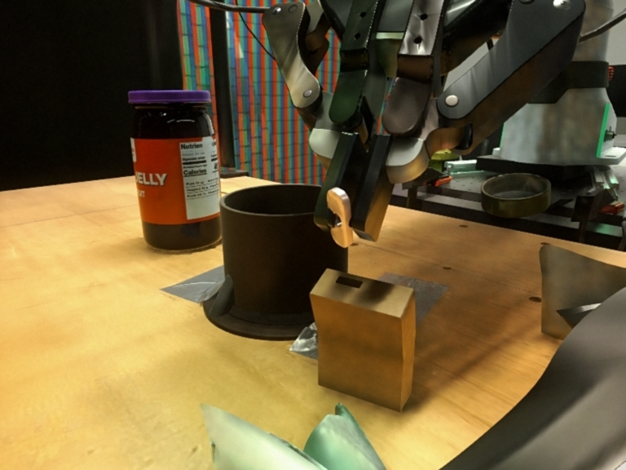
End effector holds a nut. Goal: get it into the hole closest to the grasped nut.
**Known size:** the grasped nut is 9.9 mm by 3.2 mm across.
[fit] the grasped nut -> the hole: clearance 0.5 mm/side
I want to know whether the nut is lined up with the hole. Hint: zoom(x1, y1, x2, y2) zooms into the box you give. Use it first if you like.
zoom(250, 150, 420, 320)
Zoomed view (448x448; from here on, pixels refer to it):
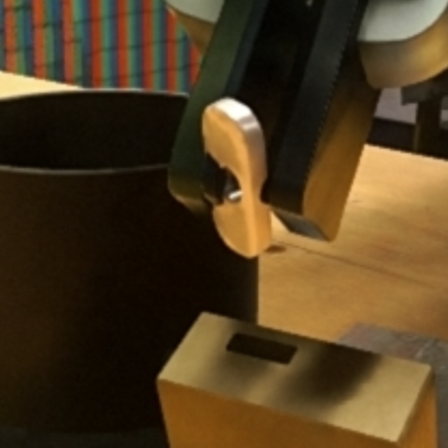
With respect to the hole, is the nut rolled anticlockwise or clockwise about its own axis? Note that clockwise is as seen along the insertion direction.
clockwise
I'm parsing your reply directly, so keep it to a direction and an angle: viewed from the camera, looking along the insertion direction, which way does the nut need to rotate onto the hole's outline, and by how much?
counterclockwise 24.7°
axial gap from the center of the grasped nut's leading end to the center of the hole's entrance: 20.2 mm
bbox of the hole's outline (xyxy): [223, 331, 299, 365]
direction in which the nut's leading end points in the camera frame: [0.12, 0.80, 0.59]
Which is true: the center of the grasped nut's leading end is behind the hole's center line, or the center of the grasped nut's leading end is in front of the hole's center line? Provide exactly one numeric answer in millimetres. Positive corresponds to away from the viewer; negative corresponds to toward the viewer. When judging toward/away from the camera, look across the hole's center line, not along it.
-0.2
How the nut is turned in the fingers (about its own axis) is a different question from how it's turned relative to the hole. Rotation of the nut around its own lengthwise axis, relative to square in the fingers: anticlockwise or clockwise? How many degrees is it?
clockwise, 25.0°
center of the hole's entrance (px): (261, 348)
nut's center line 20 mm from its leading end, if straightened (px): (228, 132)
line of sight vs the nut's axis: 52.1°
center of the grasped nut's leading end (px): (244, 248)
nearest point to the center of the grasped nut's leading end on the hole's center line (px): (247, 247)
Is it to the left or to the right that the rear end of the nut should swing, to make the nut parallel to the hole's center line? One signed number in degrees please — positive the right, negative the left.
-1.5
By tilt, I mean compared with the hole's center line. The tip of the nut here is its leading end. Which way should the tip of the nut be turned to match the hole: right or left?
Right
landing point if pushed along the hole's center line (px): (259, 349)
